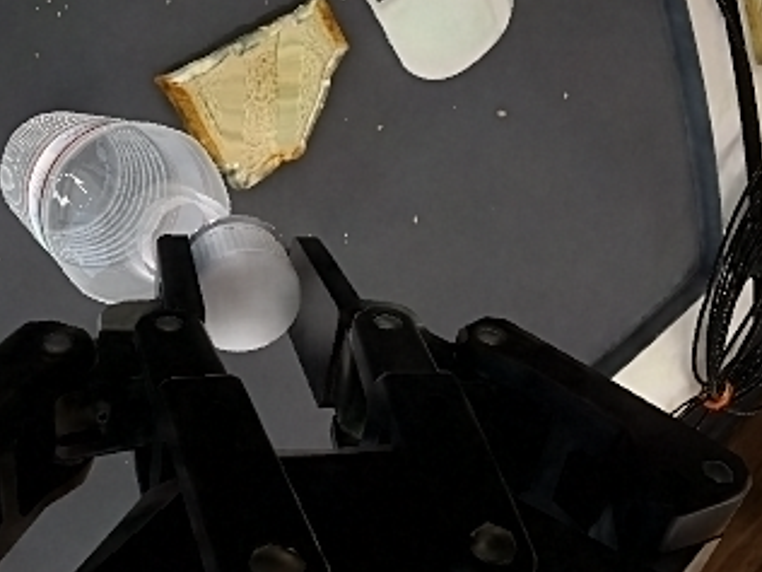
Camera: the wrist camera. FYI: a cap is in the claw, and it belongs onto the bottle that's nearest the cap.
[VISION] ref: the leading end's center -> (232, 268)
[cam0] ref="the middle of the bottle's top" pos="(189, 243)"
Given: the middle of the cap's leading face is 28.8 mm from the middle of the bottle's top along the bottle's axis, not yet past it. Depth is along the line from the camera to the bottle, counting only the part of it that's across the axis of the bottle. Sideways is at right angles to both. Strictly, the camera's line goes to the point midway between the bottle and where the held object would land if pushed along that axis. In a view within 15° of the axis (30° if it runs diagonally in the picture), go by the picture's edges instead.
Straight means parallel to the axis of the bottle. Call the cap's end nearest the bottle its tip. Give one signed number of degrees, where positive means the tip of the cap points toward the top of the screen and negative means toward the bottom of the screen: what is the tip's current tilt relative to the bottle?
18
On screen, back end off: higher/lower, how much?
Lower, 18°
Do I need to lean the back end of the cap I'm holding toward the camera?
No.
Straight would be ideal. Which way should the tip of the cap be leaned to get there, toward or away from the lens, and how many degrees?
Toward the lens, 6°
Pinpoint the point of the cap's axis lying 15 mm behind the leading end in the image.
(243, 300)
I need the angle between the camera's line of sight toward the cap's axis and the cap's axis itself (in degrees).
28 degrees
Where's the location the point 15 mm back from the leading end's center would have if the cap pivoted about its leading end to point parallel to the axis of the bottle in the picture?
(261, 284)
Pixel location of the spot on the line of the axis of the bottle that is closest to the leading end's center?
(233, 267)
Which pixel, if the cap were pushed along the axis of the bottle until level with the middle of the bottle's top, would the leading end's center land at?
(189, 244)
